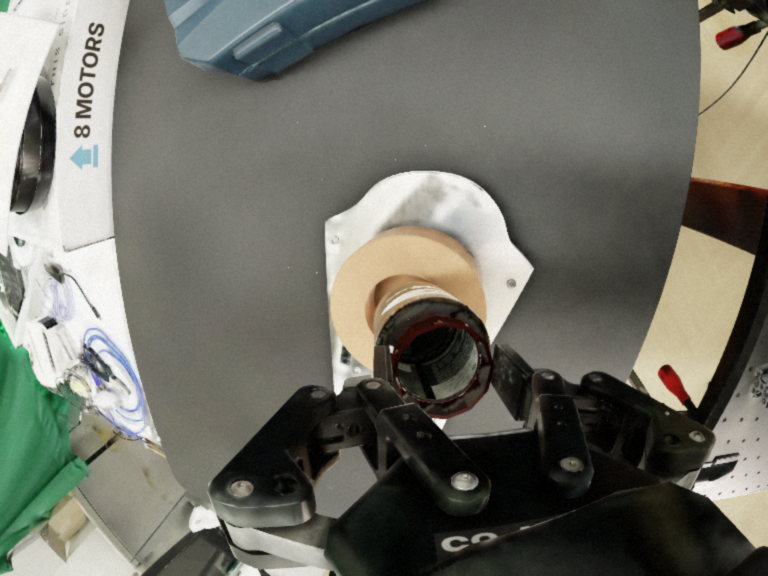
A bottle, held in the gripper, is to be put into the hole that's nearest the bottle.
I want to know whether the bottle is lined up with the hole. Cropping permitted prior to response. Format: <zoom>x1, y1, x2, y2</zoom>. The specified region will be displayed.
<zoom>310, 230, 540, 460</zoom>
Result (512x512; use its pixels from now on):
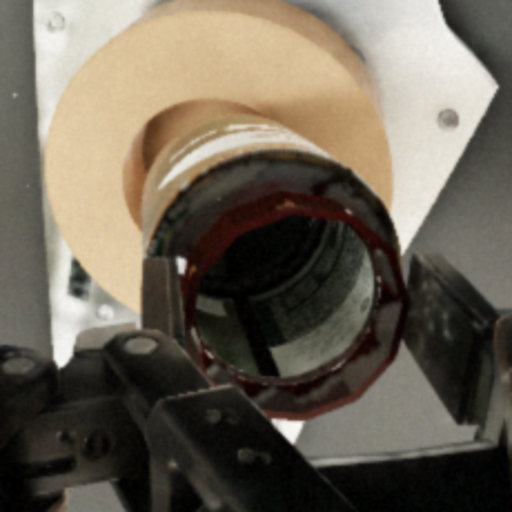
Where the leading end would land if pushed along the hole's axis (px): (238, 190)
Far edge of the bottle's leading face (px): (207, 284)
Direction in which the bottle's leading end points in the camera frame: [-0.03, -0.12, 0.99]
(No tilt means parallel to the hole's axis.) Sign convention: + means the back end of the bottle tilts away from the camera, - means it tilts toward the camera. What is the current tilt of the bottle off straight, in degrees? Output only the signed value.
-17
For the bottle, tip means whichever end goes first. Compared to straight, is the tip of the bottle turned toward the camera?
No
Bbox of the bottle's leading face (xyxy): [145, 116, 319, 287]
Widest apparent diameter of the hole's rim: 187 px
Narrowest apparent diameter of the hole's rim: 169 px
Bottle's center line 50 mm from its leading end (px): (255, 241)
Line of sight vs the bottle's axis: 14°
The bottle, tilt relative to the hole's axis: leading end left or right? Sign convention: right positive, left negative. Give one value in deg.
-10
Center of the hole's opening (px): (213, 188)
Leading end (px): (233, 204)
